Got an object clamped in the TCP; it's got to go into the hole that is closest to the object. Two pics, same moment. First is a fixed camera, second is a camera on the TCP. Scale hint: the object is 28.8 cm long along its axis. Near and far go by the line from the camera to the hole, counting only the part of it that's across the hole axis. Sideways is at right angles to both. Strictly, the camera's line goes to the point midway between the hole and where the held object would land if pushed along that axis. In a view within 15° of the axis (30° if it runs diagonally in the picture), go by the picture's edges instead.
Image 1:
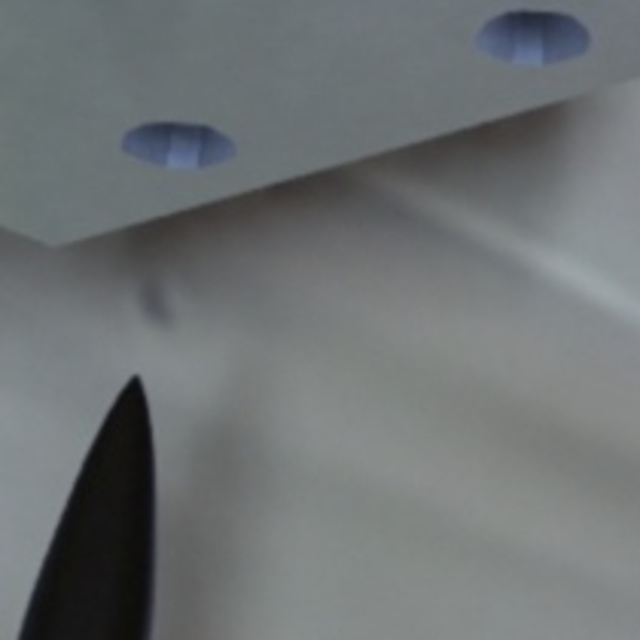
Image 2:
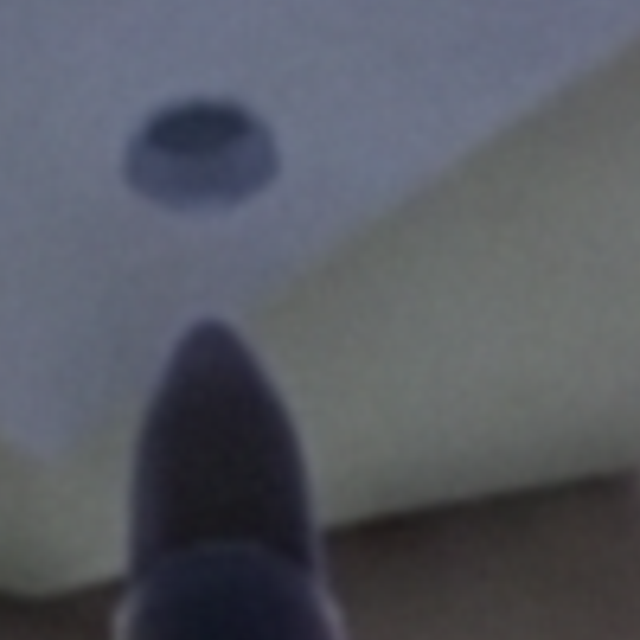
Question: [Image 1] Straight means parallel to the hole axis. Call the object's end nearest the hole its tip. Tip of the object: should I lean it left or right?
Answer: Left.
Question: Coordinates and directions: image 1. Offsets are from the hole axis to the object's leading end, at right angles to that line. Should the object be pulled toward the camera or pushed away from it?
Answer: pulled
